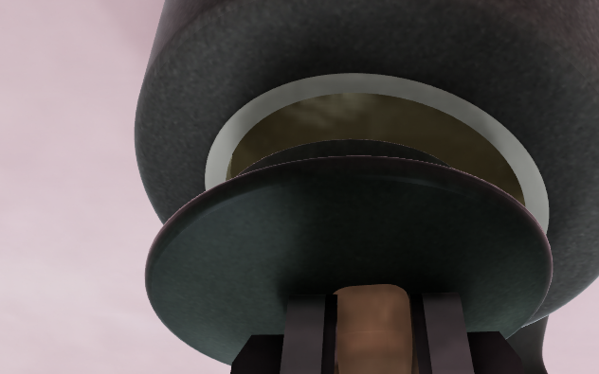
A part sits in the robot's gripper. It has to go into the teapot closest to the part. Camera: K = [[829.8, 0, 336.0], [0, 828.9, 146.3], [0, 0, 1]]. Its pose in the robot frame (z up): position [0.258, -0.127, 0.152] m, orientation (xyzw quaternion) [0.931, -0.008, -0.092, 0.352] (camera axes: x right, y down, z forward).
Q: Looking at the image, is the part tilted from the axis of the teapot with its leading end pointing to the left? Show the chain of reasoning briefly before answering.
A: Leading end at (346, 224)
20 mm back along its center line: (350, 338)
If it were straight, that would be at (324, 326)
The difference has a component of 28.3 px to the right
At about 7.02 px/mm, that's 28.3 / 7.02 = 4.0 mm
Its rear end leans asin(4.0 / 20) = 12° that way, so its leading end points to the left
Answer: yes
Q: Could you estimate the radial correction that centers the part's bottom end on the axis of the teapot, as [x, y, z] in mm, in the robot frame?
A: [2.9, -4.6, 0.0]
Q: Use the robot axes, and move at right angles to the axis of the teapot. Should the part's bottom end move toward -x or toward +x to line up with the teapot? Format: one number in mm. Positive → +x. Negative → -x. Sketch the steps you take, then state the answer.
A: Move to the right ≈ 3.7 mm, along [0.98, -0.20, 0.00]
Move further from the camera ≈ 3.9 mm, along [-0.20, -0.98, 0.00]
x: 3.7 × 0.98 + 3.9 × -0.2 = 2.8 mm
Answer: 2.8
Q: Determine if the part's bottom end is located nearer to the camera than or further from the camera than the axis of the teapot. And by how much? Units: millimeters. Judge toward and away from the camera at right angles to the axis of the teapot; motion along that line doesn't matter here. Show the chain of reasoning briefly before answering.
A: Leading end at (346, 224), teapot at (371, 213)
Gap along the axis ≈ 7.2 mm
Pushed straight in, it lands at (353, 192)
Its miss has a component of 16.3 px nearer to the camera
Scale that way ≈ 4.16 px/mm
Offset = 16.3 / 4.16 = 3.9 mm
Answer: 3.9 mm nearer
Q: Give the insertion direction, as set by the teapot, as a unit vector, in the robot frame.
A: [0.00, 0.00, -1.00]
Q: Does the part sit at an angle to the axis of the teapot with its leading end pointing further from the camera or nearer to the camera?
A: nearer
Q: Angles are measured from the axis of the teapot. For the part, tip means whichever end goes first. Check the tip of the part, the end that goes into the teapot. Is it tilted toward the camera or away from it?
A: Toward the camera
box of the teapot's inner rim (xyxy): [226, 94, 524, 307]
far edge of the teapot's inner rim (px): (352, 303)
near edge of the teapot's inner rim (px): (396, 97)
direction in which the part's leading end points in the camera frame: [-0.02, -0.76, 0.65]
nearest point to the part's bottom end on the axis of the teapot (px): (365, 244)
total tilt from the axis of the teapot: 13°
